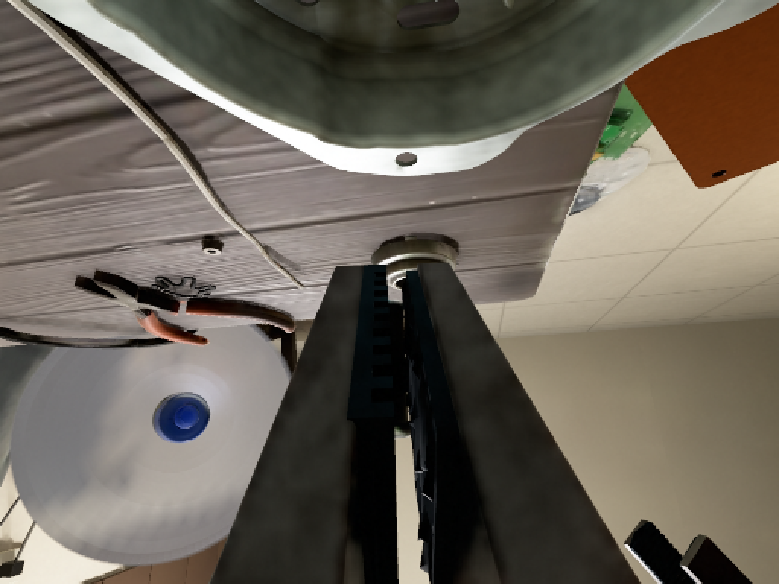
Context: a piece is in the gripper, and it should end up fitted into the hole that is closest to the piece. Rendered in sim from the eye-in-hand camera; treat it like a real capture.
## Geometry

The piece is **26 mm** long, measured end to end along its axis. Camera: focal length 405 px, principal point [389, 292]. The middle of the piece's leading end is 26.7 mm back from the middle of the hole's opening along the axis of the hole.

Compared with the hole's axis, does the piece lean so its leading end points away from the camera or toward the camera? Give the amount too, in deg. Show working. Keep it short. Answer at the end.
If it were straight, the piece would be seen about 72° from end-on
It's seen about 75° from end-on
Its rear end leans 75 - 72 = 3° away from the camera, so its leading end points toward the camera
So: Toward, 3°
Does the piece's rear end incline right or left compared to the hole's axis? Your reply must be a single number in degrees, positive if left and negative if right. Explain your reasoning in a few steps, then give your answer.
Leading end at [392, 301]
20 mm back along its center line: [396, 403]
If it were straight, that would be at [396, 403]
The difference has a component of 0.1 px left
At about 5.33 px/mm, that's 0.1 / 5.33 = 0.0 mm
Its rear end leans asin(0.0 / 20) = 0° that way
So: 0
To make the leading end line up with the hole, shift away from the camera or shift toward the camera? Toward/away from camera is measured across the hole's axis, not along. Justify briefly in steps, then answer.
Leading end at [392, 301], hole at [406, 159]
Gap along the axis ≈ 26.7 mm
Pushed straight in, it lands at [388, 188]
Its miss has a component of 27.3 px away from the camera
Scale that way ≈ 2.84 px/mm
Offset = 27.3 / 2.84 = 9.6 mm
So: Toward
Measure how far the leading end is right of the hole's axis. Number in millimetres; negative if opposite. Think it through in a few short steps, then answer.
Leading end at [392, 301], hole at [406, 159]
Gap along the axis ≈ 26.7 mm
Pushed straight in, it lands at [388, 188]
Its miss has a component of 18.8 px left
Scale that way ≈ 4.7 px/mm
Offset = 18.8 / 4.7 = 4.0 mm
So: -4.0
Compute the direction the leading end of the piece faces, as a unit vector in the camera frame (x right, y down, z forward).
[-0.03, -0.96, 0.28]
